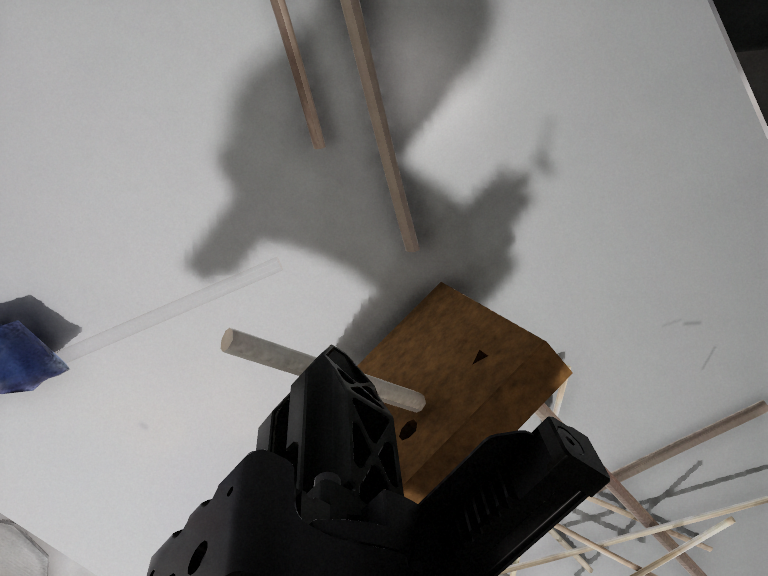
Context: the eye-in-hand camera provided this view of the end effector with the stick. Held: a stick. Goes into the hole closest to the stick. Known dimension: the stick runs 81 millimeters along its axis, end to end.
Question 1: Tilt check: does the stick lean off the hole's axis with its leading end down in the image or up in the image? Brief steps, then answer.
Leading end at (418, 402)
50 mm back along its center line: (312, 368)
If it were straight, that would be at (325, 311)
The difference has a component of 49.6 px down in the image
At about 3.16 px/mm, that's 49.6 / 3.16 = 15.7 mm
Its rear end leans asin(15.7 / 50) = 18° that way, so its leading end points up in the image
=> Up
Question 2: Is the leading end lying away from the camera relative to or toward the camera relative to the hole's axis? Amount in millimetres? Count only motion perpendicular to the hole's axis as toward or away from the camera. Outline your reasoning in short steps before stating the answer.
Leading end at (418, 402), hole at (408, 429)
Gap along the axis ≈ 1.9 mm
Pushed straight in, it lands at (421, 405)
Its miss has a component of 6.2 px away from the camera
Scale that way ≈ 1.53 px/mm
Offset = 6.2 / 1.53 = 4.1 mm
=> Away, 4.1 mm
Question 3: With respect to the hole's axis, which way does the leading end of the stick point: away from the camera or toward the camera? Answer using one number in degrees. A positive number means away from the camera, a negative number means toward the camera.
+18
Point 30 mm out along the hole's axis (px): (352, 377)
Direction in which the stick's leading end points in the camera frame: [0.69, 0.33, 0.65]
